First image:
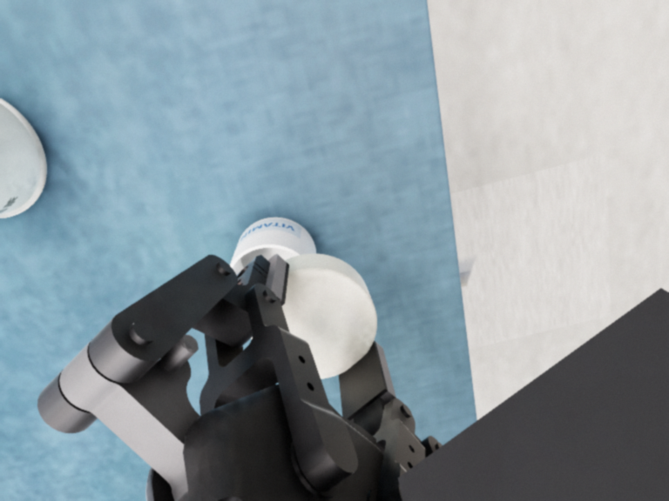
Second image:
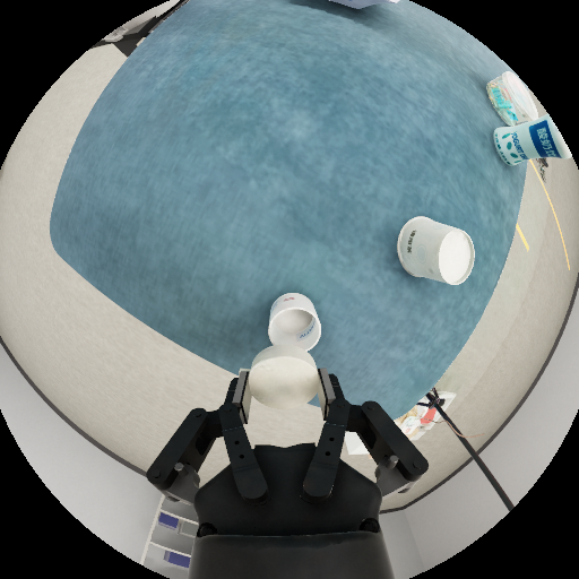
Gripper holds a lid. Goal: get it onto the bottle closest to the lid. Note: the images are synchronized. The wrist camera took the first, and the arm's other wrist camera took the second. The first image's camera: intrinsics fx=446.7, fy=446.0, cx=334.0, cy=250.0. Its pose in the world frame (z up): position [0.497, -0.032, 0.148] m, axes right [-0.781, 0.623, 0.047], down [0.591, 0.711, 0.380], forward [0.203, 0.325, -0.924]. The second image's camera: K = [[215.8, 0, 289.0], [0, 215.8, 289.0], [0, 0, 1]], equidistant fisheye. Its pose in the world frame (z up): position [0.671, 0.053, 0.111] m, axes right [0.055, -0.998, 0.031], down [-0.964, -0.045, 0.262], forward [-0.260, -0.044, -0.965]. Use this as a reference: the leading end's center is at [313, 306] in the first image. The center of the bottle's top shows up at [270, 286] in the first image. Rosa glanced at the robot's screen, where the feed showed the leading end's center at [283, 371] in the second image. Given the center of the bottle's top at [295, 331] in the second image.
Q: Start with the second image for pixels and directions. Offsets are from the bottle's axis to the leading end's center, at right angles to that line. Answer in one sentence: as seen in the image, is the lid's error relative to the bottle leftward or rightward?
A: Its error is leftward.
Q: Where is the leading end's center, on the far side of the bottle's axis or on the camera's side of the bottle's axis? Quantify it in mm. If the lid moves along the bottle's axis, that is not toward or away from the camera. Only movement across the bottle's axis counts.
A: far side, 19.9 mm
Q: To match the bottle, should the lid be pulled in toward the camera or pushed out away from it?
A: Pulled in
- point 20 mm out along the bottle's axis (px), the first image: [267, 305]
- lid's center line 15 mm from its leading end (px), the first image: [313, 322]
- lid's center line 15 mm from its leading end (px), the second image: [283, 383]
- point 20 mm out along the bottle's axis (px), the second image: [296, 342]
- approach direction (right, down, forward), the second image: [-0.03, -0.26, 0.96]
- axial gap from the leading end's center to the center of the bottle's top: 32.1 mm
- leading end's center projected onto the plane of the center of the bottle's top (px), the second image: [283, 351]
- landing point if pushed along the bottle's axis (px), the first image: [312, 276]
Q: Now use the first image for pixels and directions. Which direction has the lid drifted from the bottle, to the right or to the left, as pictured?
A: It has drifted to the right.
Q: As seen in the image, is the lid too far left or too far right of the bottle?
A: Too far right
